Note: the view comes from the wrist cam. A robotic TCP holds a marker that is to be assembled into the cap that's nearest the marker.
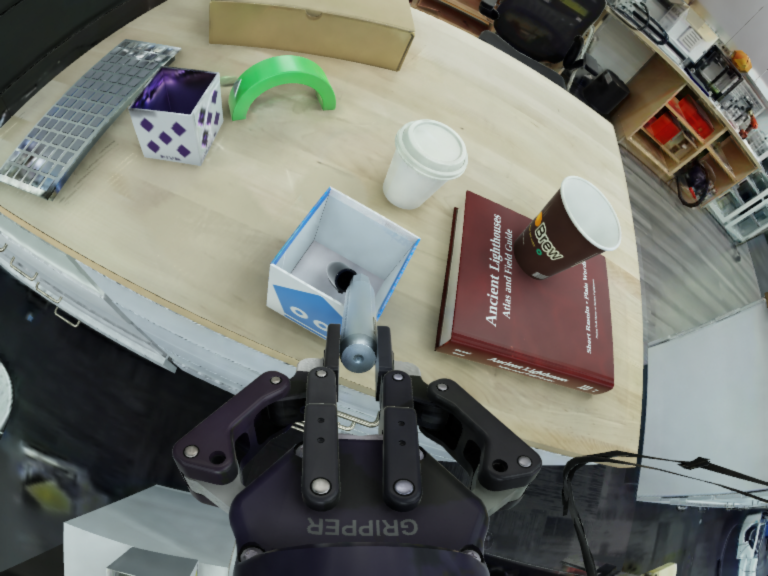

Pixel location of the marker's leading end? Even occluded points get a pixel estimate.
(360, 283)
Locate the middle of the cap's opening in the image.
(346, 280)
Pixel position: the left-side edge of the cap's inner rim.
(337, 281)
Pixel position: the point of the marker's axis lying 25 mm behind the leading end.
(359, 294)
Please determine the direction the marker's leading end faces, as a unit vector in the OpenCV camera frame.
[-0.05, -0.34, 0.94]
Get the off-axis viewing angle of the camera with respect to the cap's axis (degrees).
22.0
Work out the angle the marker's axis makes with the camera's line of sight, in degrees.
19.0
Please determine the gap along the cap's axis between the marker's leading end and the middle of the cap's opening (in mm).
36.0
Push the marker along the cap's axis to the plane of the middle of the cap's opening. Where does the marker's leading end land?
(347, 272)
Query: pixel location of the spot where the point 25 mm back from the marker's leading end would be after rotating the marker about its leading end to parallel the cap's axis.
(370, 292)
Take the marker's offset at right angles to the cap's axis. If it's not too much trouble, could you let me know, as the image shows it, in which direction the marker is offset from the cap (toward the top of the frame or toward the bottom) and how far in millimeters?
Toward the top of the frame, 7.5 mm
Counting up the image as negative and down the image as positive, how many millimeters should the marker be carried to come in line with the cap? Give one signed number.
+7.5 mm
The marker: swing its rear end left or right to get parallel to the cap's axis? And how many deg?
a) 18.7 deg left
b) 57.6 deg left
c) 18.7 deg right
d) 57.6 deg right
c
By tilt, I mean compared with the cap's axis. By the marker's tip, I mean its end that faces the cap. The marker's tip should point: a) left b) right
a
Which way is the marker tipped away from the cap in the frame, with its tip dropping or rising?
rising
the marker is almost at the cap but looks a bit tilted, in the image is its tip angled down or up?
its tip is angled up.
